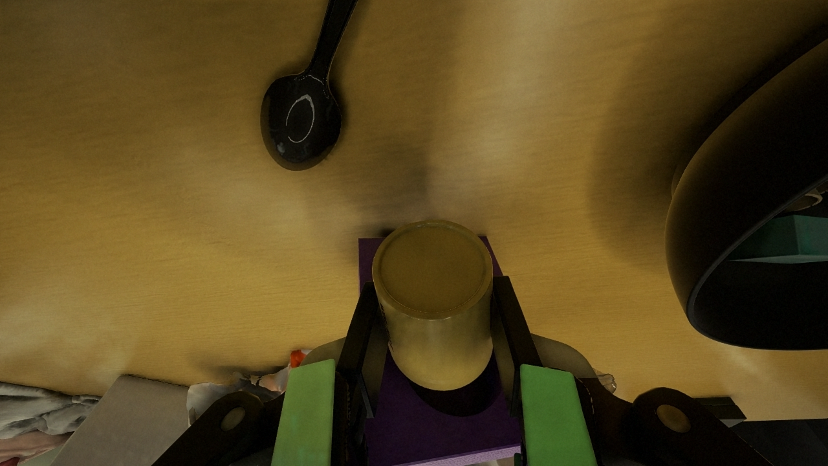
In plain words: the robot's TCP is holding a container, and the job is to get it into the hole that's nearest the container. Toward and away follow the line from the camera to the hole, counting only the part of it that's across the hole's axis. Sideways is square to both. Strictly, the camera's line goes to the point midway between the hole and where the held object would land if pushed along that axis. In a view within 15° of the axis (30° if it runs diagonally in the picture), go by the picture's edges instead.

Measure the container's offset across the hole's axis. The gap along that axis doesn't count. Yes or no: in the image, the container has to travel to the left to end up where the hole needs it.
No
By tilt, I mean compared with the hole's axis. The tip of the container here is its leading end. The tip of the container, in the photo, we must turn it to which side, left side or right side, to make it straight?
left
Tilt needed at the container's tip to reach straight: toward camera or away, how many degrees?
Toward, 8°
